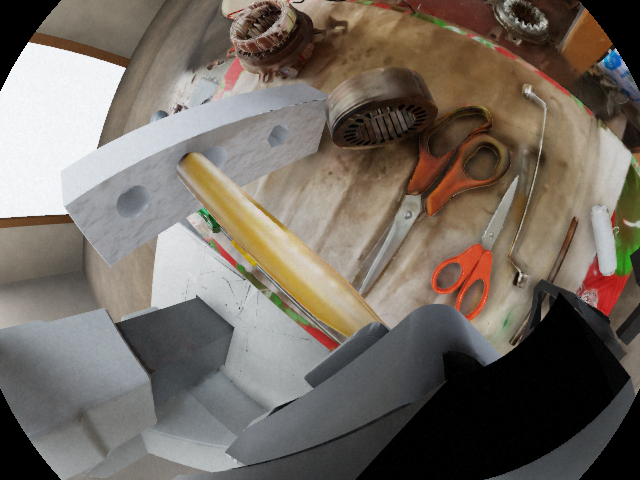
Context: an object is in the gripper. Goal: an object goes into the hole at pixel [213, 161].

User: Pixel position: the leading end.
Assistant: (188, 164)
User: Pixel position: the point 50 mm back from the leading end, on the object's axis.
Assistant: (231, 209)
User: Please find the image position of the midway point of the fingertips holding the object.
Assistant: (407, 348)
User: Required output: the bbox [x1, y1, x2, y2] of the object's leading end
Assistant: [175, 150, 201, 176]
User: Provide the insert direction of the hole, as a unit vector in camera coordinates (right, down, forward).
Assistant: [-0.72, -0.65, 0.25]
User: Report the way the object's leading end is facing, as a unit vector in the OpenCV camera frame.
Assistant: [-0.73, -0.64, 0.23]
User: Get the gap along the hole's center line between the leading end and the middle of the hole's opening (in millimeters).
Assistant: 10 mm
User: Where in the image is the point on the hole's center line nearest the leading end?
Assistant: (220, 168)
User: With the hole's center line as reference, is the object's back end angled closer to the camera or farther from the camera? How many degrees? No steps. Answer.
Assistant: farther, 1 degree
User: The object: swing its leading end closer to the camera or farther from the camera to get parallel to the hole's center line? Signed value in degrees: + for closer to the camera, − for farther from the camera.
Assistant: -1
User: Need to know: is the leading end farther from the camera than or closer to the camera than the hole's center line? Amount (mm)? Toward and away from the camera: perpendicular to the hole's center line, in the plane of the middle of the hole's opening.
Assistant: closer, 25 mm
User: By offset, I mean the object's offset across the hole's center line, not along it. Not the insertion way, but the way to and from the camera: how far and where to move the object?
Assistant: 25 mm farther from the camera
